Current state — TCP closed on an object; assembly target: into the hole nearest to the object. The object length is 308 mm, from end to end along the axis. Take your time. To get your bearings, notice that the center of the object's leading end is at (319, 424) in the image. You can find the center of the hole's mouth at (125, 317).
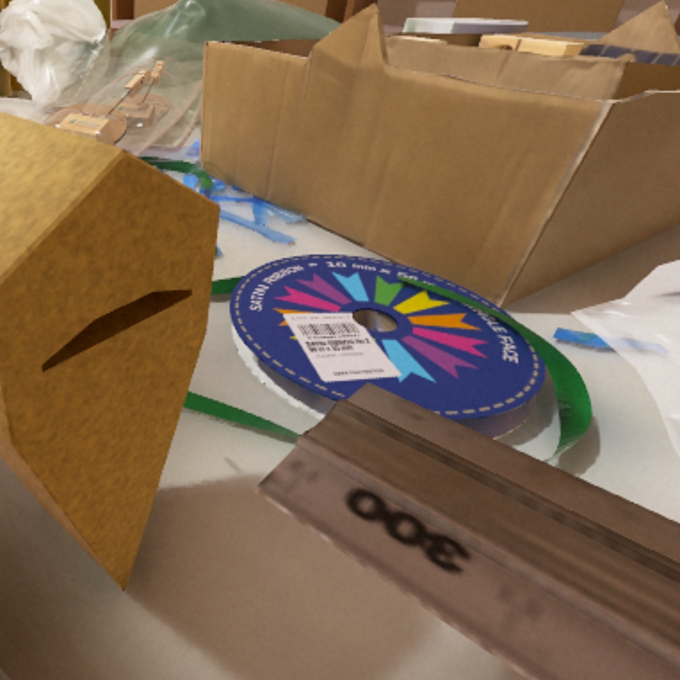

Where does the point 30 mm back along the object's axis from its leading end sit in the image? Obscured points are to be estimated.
(559, 554)

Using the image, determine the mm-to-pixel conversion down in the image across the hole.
6.1

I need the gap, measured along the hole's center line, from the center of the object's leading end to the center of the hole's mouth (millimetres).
31.8 mm

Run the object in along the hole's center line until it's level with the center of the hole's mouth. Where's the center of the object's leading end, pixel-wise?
(163, 335)

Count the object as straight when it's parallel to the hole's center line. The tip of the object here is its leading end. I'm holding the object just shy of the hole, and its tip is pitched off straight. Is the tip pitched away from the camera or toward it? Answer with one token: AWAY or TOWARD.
AWAY

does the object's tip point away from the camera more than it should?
yes

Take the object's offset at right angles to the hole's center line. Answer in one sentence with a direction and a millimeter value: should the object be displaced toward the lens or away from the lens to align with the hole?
It should be displaced 12.5 mm toward the lens.

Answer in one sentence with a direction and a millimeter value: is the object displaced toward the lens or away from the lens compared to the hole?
It is displaced 12.5 mm away from the lens.

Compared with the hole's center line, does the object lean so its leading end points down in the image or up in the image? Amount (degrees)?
down, 2°

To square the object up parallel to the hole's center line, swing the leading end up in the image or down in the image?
up
